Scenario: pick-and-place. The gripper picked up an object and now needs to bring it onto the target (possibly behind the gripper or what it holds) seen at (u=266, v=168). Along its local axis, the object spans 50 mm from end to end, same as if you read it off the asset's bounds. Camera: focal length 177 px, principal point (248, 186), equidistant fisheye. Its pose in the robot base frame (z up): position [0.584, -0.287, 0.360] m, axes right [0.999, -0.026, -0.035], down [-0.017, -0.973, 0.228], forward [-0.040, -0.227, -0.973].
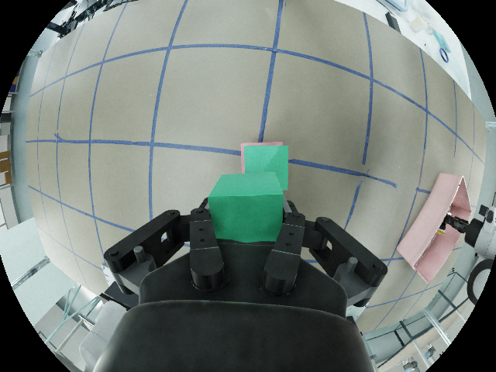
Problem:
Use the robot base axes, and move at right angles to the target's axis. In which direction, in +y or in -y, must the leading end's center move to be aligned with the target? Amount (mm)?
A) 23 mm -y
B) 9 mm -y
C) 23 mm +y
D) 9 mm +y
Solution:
C
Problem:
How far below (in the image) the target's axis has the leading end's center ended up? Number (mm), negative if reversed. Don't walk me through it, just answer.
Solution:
23
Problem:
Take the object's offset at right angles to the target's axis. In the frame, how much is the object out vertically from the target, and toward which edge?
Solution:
23 mm, toward the bottom edge
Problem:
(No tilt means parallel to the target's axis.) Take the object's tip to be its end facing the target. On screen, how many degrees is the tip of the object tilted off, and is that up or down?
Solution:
7°, up
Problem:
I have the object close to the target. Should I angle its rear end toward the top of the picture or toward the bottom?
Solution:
Top
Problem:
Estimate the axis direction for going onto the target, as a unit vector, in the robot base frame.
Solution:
[0.00, 0.00, -1.00]
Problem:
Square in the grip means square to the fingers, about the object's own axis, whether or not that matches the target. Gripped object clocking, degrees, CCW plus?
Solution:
+6°
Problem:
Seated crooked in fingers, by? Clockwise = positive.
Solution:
-6°
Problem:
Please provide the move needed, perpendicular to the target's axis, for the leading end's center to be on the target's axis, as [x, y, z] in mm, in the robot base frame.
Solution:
[18.6, 22.6, 0.0]
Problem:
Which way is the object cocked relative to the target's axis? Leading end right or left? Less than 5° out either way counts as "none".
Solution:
none
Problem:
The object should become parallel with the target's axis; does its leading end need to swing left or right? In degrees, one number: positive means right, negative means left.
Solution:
0
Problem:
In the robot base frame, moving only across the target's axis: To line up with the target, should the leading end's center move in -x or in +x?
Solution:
+x
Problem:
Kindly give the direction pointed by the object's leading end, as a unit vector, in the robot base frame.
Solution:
[0.00, 0.12, -0.99]
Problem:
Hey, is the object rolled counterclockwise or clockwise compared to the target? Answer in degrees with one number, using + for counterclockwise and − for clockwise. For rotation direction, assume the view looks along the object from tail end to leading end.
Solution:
2
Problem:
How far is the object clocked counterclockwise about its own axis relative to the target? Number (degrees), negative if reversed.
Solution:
2
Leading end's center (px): (249, 197)
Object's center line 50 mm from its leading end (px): (247, 226)
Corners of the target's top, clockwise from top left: (243, 145), (288, 145), (288, 190), (245, 191)
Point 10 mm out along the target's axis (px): (267, 169)
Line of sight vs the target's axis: 8°
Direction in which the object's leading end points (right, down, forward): [0.03, -0.35, 0.94]
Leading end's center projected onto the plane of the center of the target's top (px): (249, 189)
